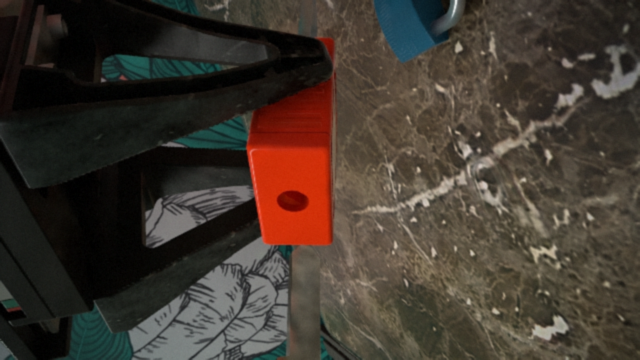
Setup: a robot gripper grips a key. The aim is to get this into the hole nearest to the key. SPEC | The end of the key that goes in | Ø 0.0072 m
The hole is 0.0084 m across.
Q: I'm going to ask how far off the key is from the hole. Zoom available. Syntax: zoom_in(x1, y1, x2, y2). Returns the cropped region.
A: zoom_in(200, 150, 410, 360)
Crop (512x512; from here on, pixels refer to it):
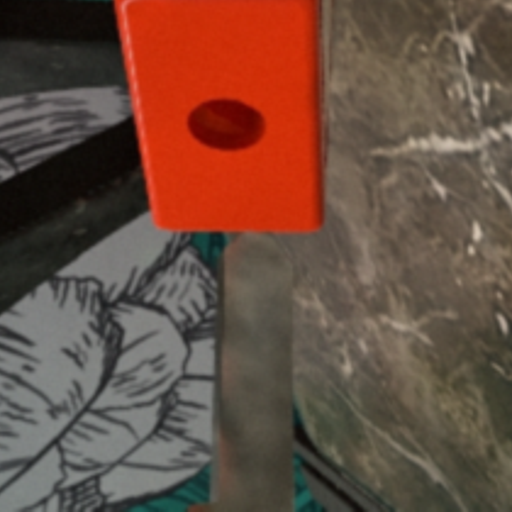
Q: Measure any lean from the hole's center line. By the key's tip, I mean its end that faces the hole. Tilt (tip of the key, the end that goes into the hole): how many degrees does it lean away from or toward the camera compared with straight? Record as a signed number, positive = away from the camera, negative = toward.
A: -2°
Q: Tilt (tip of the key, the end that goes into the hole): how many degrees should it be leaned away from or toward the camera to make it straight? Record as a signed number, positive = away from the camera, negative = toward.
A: 2°
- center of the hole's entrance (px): [226, 125]
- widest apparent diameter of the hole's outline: 79 px
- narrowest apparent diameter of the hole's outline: 52 px
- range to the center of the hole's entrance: 15.4 cm
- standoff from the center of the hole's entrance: 14.5 mm
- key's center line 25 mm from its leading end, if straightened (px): [238, 467]
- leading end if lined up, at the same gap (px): [216, 234]
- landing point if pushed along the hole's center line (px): [263, 127]
